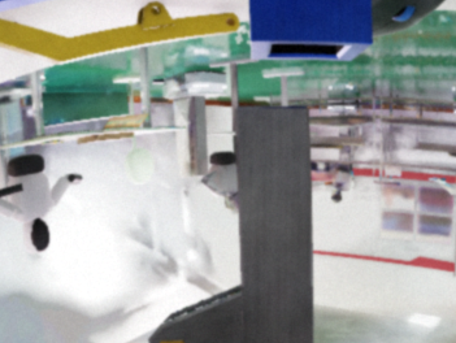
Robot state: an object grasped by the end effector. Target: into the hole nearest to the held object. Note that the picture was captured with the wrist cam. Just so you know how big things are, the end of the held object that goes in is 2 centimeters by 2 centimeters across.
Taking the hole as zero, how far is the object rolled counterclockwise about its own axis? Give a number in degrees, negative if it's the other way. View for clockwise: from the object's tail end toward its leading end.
-1
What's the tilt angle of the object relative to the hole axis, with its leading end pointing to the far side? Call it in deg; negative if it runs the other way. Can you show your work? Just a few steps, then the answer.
Leading end at (270, 113)
50 mm back along its center line: (275, 281)
If it were straight, that would be at (273, 277)
The difference has a component of 6.3 px to the near side
At about 0.85 px/mm, that's 6.3 / 0.85 = 7.4 mm
Its tail end leans asin(7.4 / 50) = 9° that way, so its leading end points to the far side
Final answer: +9
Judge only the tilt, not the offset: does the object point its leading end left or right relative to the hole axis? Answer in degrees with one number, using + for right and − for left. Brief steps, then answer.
Leading end at (270, 113)
50 mm back along its center line: (275, 281)
If it were straight, that would be at (273, 277)
The difference has a component of 2.6 px right
At about 3.34 px/mm, that's 2.6 / 3.34 = 0.8 mm
Its tail end leans asin(0.8 / 50) = 1° that way, so its leading end points left
Final answer: -1
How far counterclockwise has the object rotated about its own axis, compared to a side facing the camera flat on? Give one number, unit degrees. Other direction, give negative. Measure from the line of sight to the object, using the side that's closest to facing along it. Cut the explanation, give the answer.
-3
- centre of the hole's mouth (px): (306, 51)
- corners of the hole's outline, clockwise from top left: (270, 44), (349, 46), (337, 57), (268, 56)
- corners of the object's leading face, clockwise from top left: (234, 106), (309, 105), (301, 119), (236, 120)
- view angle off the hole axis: 80°
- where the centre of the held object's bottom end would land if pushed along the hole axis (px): (268, 49)
